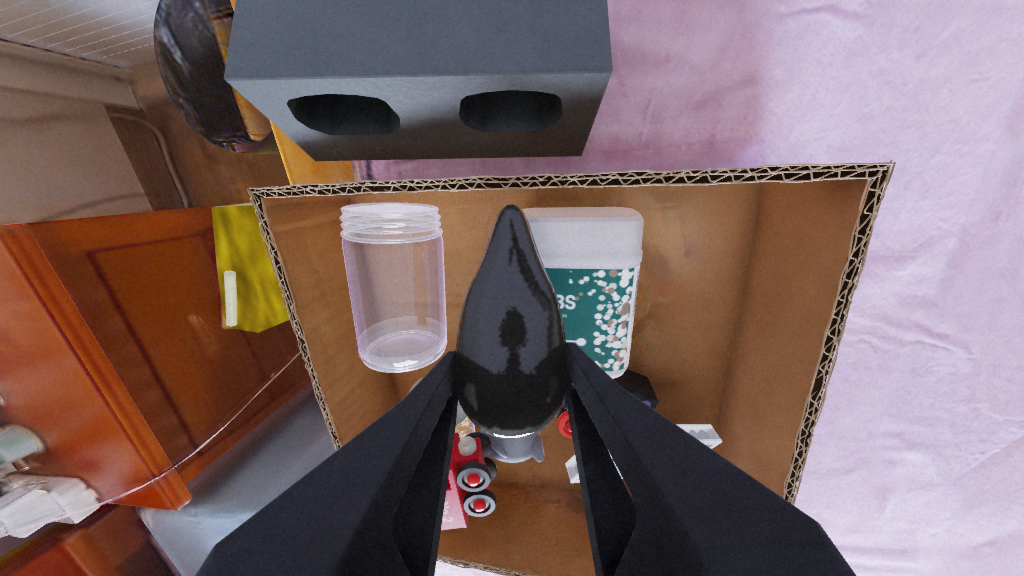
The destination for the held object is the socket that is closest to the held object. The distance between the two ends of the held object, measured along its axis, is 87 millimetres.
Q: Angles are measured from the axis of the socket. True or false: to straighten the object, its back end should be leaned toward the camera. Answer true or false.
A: true
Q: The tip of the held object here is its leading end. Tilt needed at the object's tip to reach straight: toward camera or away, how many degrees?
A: Away, 4°
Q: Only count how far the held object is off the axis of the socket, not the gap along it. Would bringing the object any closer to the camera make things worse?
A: No
